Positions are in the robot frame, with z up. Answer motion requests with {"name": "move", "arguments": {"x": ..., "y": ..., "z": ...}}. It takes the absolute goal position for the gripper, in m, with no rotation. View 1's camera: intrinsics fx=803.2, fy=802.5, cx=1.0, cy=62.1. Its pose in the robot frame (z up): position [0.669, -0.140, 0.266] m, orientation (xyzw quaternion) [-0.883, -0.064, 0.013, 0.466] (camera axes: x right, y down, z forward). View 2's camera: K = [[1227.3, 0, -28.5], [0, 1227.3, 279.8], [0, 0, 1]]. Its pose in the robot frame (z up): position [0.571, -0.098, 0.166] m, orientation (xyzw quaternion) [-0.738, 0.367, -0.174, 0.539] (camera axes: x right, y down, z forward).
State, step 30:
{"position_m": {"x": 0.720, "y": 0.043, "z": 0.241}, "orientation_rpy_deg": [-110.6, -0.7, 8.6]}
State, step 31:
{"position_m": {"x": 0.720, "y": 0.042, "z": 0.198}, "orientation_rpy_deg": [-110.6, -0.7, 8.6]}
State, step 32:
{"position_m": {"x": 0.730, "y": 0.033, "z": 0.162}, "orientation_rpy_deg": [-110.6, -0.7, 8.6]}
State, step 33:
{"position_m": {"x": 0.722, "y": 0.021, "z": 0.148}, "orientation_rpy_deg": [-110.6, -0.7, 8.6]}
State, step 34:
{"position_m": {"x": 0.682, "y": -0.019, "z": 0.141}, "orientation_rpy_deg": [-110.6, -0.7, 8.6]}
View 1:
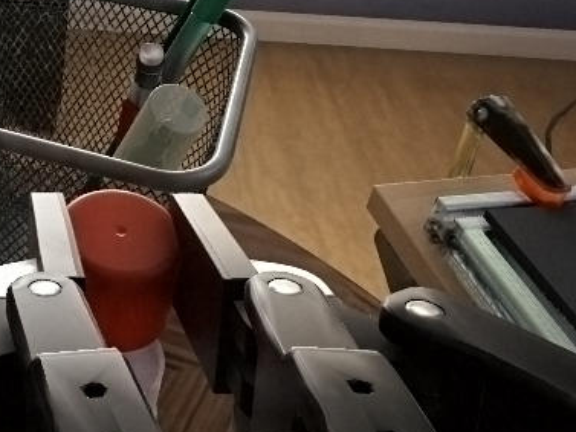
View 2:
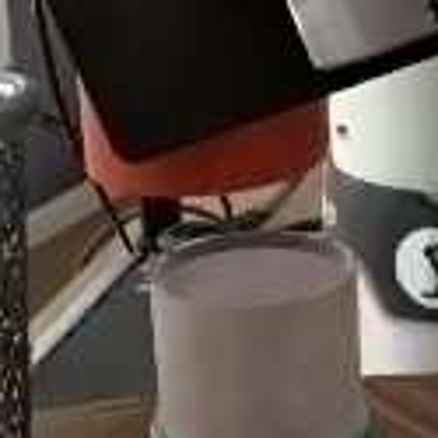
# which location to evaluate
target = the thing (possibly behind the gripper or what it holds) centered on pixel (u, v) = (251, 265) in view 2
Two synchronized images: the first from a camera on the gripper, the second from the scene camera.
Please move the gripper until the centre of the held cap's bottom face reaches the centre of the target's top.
{"name": "move", "arguments": {"x": 0.684, "y": -0.023, "z": 0.128}}

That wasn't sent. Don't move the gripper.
{"name": "move", "arguments": {"x": 0.682, "y": -0.019, "z": 0.141}}

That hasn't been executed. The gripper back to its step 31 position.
{"name": "move", "arguments": {"x": 0.720, "y": 0.042, "z": 0.198}}
